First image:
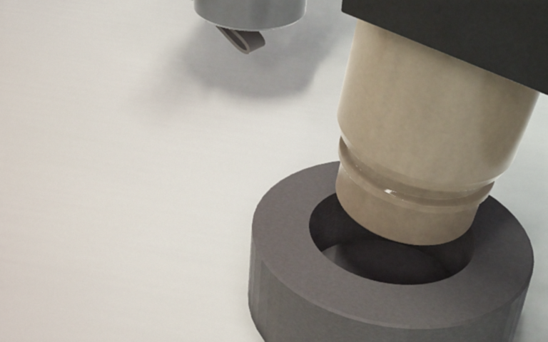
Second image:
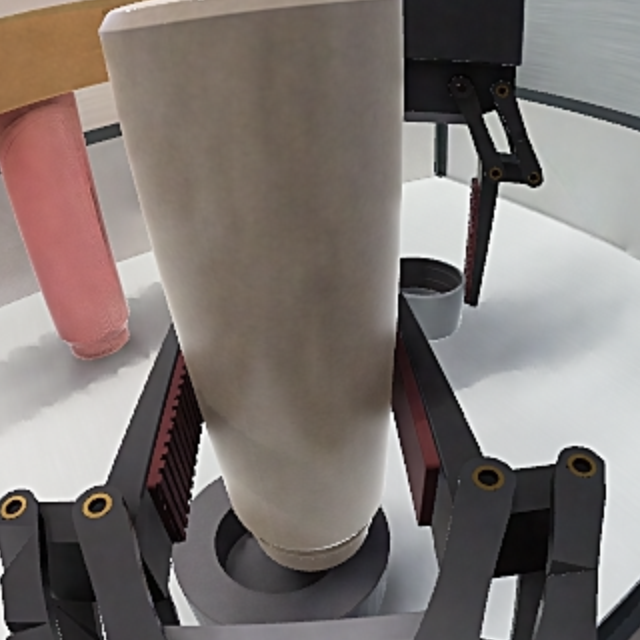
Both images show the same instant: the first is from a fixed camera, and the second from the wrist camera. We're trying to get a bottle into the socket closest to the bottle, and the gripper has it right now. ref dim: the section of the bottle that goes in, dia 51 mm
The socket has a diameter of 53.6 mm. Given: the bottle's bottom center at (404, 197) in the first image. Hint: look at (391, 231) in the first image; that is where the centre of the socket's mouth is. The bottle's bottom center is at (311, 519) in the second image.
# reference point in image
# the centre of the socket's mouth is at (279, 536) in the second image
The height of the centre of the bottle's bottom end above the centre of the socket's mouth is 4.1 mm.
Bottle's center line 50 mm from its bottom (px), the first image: (443, 69)
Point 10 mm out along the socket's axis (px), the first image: (395, 205)
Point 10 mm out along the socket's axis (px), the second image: (276, 522)
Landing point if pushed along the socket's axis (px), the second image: (311, 525)
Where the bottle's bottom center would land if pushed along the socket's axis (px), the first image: (402, 208)
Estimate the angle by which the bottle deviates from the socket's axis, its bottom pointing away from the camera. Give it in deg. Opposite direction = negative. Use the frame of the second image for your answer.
7
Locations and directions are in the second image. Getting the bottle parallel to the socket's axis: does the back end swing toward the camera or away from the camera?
Away
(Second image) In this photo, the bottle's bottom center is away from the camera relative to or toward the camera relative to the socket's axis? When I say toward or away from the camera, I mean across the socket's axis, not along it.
Away
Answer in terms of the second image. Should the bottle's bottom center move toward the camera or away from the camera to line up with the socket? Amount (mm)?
Toward, 3.7 mm
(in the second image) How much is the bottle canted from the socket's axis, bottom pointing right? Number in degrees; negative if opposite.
1
